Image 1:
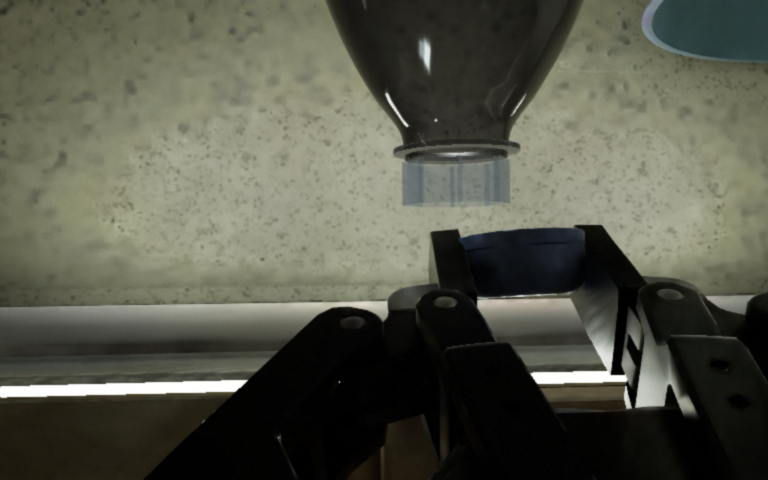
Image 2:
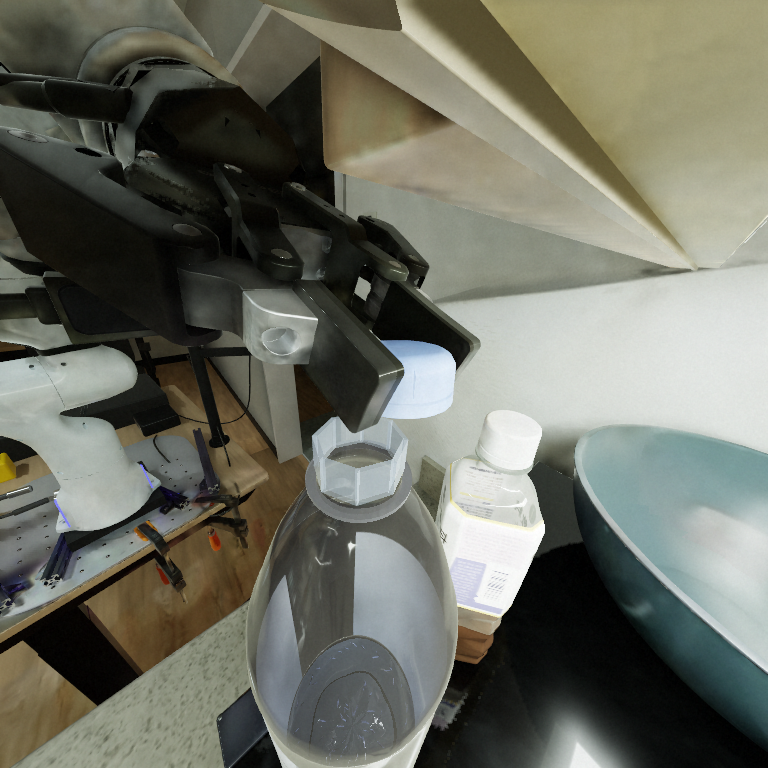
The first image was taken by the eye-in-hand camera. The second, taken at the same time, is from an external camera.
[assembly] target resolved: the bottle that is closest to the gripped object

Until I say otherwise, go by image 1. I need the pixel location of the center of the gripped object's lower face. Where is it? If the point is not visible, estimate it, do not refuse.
(518, 235)

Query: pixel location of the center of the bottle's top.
(456, 205)

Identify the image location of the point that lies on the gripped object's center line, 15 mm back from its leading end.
(522, 295)

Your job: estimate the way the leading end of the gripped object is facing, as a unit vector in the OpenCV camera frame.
[-0.06, -0.99, 0.11]

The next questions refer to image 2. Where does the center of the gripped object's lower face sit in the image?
(398, 395)

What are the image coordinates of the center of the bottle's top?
(360, 437)

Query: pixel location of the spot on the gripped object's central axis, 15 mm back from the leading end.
(400, 347)

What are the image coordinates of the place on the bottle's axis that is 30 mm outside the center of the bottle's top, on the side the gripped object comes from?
(363, 332)

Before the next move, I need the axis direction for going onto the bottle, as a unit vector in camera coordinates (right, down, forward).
[-0.05, 0.90, 0.43]

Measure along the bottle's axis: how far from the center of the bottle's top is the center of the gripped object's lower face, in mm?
7.9 mm

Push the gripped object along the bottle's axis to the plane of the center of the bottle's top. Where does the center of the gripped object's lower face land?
(397, 417)

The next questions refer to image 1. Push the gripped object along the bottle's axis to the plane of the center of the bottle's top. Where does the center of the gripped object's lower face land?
(517, 204)

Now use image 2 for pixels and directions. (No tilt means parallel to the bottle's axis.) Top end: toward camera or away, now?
away

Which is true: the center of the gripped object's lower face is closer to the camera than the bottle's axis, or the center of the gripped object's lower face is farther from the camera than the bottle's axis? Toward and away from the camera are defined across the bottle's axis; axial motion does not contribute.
farther

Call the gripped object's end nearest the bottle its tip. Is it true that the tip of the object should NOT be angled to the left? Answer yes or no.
no

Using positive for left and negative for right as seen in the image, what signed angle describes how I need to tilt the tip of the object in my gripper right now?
2°
